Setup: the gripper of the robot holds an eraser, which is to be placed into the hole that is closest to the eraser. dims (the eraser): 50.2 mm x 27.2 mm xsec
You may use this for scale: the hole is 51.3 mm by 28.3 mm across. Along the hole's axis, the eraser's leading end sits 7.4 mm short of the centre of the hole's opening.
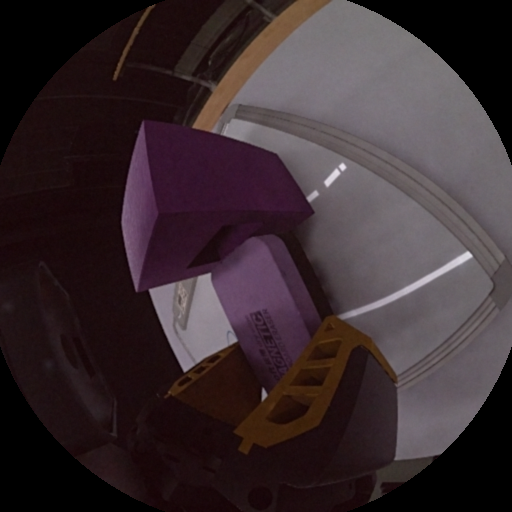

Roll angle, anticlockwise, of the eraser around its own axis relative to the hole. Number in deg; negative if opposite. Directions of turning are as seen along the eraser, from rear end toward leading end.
-2
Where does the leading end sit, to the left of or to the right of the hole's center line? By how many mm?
12.2 mm right
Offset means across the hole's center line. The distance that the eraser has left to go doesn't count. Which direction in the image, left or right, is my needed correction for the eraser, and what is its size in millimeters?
Left, 12.2 mm
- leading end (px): [245, 249]
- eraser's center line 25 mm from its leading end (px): [265, 290]
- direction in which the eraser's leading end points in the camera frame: [-0.42, -0.89, 0.18]
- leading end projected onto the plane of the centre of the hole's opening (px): [240, 237]
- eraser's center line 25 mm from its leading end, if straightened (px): [264, 290]
